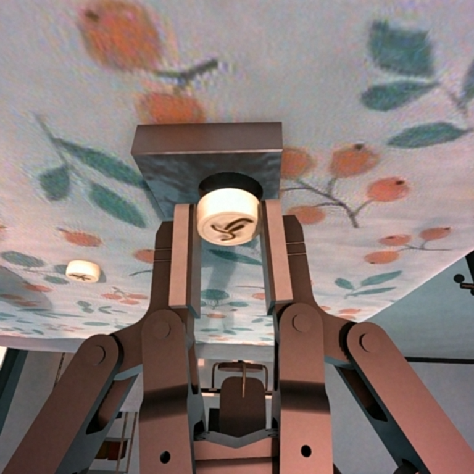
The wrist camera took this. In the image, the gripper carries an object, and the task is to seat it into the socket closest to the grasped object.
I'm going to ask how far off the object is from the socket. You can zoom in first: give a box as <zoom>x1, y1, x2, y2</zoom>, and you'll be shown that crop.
<zoom>140, 100, 310, 270</zoom>
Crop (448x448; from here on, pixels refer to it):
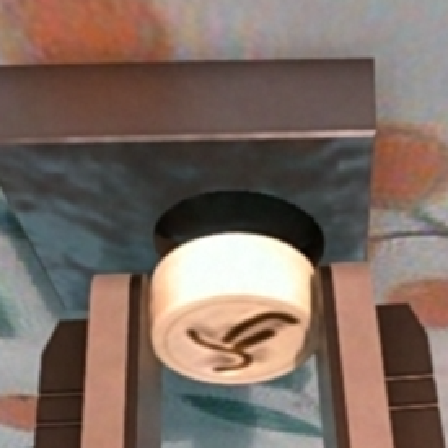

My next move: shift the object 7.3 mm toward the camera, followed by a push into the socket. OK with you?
Not yet. That move goes the wrong way. Swing the object's tail end 4° left and 5° away from the camera, pivoting on its leading end. Shift the object 7.3 mm away from the camera. Then slide it straight in.
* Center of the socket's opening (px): (238, 245)
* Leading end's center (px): (234, 285)
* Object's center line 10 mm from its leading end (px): (235, 342)
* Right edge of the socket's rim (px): (324, 250)
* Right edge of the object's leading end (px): (317, 285)
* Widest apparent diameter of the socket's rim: 172 px
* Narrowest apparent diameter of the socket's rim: 100 px
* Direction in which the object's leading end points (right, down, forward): [-0.04, -0.85, 0.53]
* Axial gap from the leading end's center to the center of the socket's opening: 12.4 mm
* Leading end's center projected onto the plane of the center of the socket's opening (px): (238, 217)
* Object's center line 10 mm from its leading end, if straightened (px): (230, 345)
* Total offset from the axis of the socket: 7.3 mm
